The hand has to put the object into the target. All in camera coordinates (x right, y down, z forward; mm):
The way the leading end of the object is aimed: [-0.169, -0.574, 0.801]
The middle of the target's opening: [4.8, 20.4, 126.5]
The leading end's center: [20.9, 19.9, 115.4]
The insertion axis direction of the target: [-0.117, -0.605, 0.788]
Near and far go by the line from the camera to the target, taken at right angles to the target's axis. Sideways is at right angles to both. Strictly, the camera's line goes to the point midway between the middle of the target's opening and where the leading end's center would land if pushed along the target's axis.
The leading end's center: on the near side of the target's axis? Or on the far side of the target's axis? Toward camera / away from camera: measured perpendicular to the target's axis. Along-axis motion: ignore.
Near side
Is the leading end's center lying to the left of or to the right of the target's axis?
Right
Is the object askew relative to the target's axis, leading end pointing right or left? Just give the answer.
Left
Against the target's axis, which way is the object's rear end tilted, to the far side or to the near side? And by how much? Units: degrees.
1° to the near side
